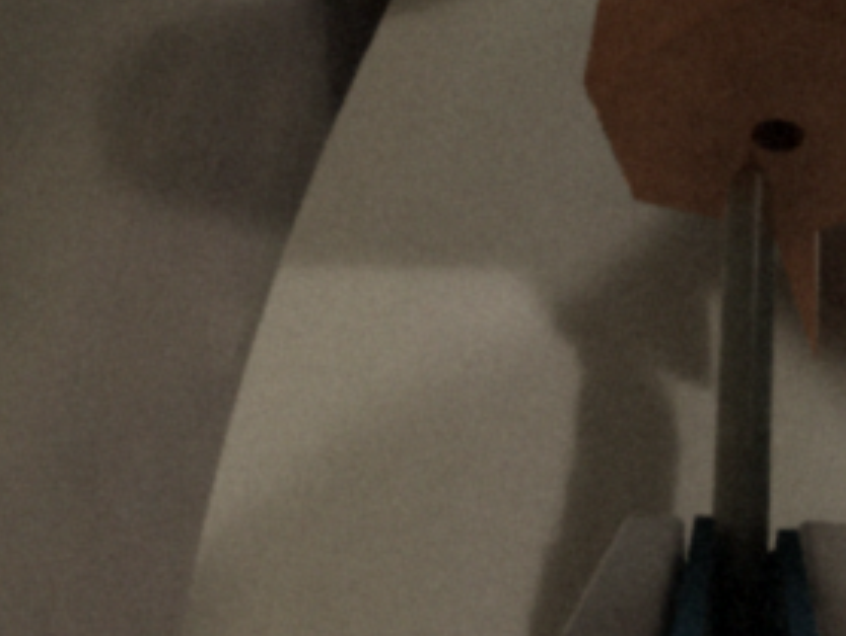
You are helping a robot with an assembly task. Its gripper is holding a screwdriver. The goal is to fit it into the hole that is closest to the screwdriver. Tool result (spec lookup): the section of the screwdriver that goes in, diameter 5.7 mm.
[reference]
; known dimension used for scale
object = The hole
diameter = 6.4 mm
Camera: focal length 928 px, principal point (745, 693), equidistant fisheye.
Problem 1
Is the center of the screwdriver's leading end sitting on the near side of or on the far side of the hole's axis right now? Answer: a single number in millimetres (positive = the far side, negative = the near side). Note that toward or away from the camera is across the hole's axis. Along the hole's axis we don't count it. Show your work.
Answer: Leading end at (752, 145), hole at (777, 136)
Gap along the axis ≈ 3.2 mm
Pushed straight in, it lands at (753, 124)
Its miss has a component of 10.1 px to the near side
Scale that way ≈ 5.13 px/mm
Offset = 10.1 / 5.13 = 2.0 mm
Answer: -2.0
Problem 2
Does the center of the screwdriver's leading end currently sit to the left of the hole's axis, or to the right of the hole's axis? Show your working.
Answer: Leading end at (752, 145), hole at (777, 136)
Gap along the axis ≈ 3.2 mm
Pushed straight in, it lands at (753, 124)
Its miss has a component of 23.8 px left
Scale that way ≈ 8.45 px/mm
Offset = 23.8 / 8.45 = 2.8 mm
Answer: left
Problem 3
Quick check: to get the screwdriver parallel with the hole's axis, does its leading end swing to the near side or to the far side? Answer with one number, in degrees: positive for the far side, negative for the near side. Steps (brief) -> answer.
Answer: Leading end at (752, 145)
50 mm back along its center line: (737, 551)
If it were straight, that would be at (733, 551)
The difference has a component of 0.7 px to the near side
At about 2.51 px/mm, that's 0.7 / 2.51 = 0.3 mm
Its tail end leans asin(0.3 / 50) = 0° that way
Answer: 0
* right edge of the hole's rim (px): (804, 137)
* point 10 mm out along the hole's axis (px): (774, 199)
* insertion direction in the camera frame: [0.04, -0.99, 0.10]
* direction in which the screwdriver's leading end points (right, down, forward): [0.03, -0.99, 0.10]
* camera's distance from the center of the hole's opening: 11.8 cm
